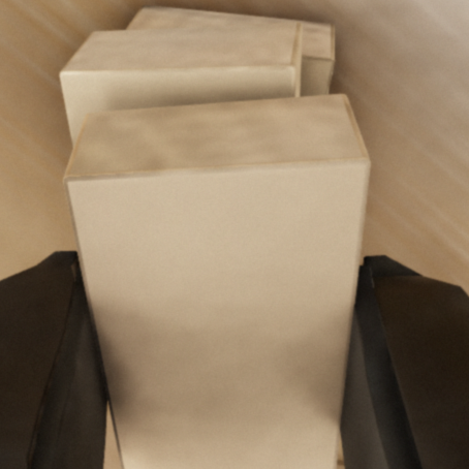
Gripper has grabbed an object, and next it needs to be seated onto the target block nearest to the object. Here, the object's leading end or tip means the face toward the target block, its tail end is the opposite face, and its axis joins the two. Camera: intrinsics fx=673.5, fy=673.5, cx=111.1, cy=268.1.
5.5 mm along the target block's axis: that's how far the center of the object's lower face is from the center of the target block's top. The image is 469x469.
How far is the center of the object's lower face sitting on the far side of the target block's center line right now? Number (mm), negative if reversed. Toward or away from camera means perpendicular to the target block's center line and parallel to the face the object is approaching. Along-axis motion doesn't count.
0
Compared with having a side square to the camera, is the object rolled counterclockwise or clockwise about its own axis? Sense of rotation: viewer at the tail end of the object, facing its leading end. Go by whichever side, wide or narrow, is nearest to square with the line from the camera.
counterclockwise
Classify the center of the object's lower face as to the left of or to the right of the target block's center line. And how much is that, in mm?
right, 6 mm
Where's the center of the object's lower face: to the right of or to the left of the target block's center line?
right
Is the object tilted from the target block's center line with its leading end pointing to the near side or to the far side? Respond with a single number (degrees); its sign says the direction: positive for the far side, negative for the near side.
2
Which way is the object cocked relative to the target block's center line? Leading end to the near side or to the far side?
far side
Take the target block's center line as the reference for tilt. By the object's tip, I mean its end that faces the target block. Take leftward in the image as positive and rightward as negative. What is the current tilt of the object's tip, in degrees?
8°
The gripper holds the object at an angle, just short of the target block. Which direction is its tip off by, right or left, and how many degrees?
Left, 8 degrees
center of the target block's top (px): [187, 265]
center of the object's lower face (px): [220, 302]
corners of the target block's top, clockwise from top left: [55, 70], [297, 63], [286, 412], [118, 393]
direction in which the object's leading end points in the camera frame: [0.12, -0.61, 0.78]
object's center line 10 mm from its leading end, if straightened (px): [209, 352]
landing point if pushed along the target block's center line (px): [225, 277]
